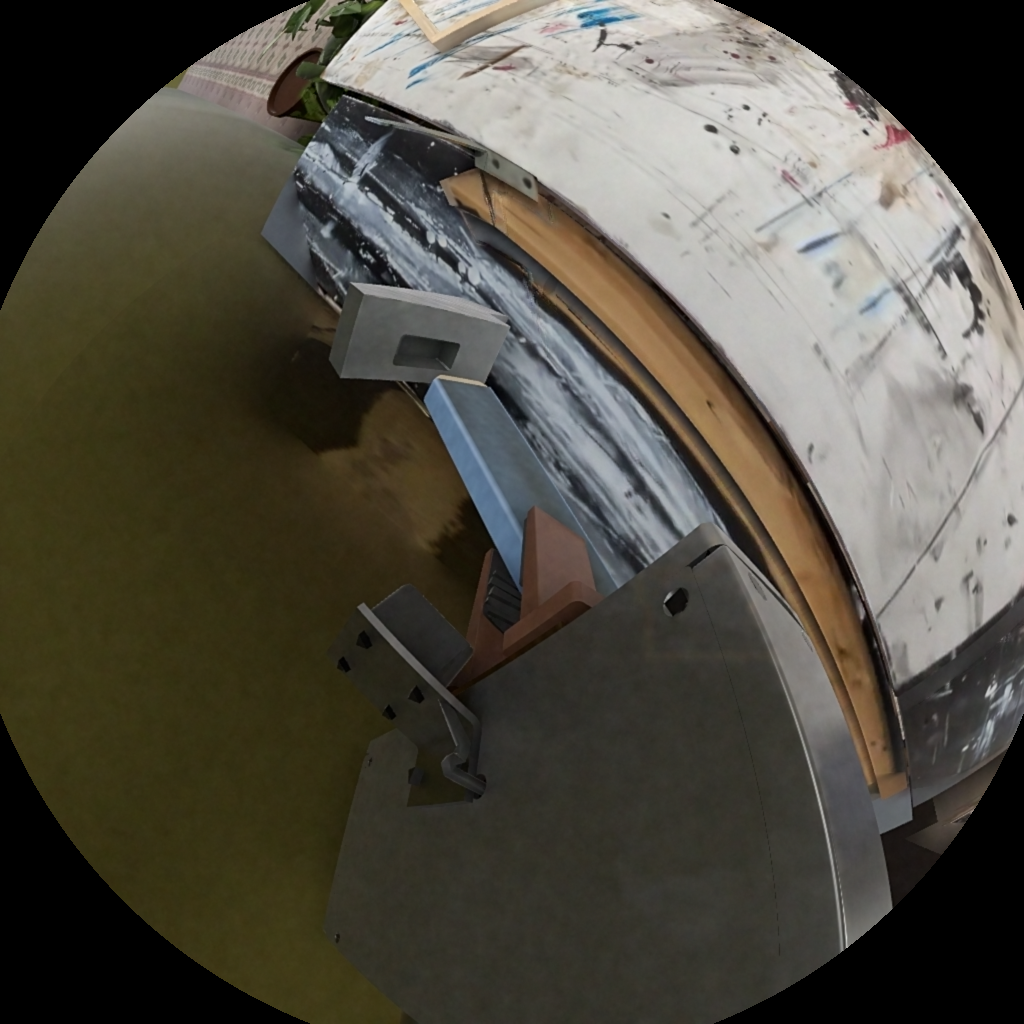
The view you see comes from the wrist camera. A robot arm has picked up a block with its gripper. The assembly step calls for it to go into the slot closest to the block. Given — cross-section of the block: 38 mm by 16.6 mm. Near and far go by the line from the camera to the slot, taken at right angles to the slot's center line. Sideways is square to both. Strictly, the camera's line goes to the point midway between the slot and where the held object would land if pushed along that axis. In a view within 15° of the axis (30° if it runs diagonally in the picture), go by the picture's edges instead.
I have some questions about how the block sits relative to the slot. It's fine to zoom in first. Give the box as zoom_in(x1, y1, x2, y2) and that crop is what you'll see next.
zoom_in(370, 310, 640, 580)
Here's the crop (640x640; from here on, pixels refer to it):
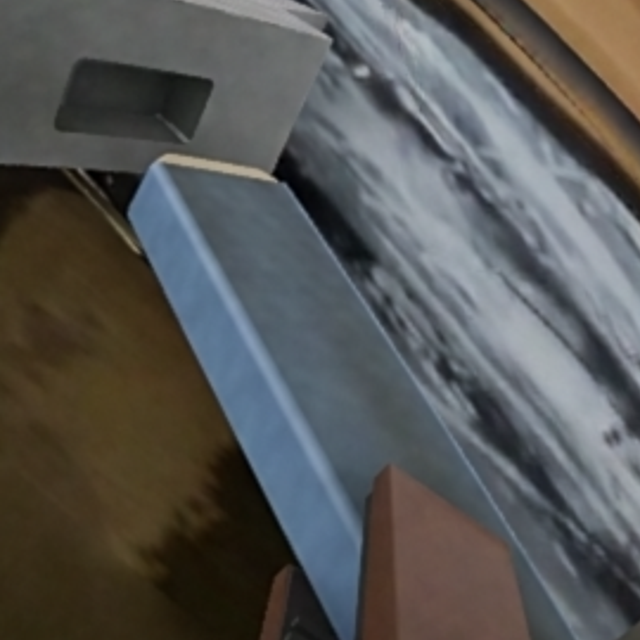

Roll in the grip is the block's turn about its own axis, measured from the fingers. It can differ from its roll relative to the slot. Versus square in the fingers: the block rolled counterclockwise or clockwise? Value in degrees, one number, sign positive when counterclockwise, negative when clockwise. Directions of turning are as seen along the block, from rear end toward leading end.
9

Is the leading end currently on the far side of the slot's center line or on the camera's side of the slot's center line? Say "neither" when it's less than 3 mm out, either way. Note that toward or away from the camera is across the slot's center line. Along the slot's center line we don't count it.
Far side

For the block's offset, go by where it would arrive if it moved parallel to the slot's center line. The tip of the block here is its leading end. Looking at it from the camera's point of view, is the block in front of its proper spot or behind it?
behind

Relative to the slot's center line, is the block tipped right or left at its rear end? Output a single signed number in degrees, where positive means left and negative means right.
11

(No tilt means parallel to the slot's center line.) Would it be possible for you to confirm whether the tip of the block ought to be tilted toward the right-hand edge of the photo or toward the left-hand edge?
It ought to be tilted toward the left-hand edge.
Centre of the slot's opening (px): [136, 103]
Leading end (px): [202, 187]
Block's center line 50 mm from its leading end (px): [288, 334]
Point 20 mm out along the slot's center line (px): [175, 138]
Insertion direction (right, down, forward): [-0.59, -0.67, 0.45]
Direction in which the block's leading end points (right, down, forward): [-0.44, -0.79, 0.43]
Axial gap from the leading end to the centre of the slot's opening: 20 mm
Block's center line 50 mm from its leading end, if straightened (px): [324, 306]
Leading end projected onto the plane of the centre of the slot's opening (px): [162, 150]
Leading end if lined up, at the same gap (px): [176, 139]
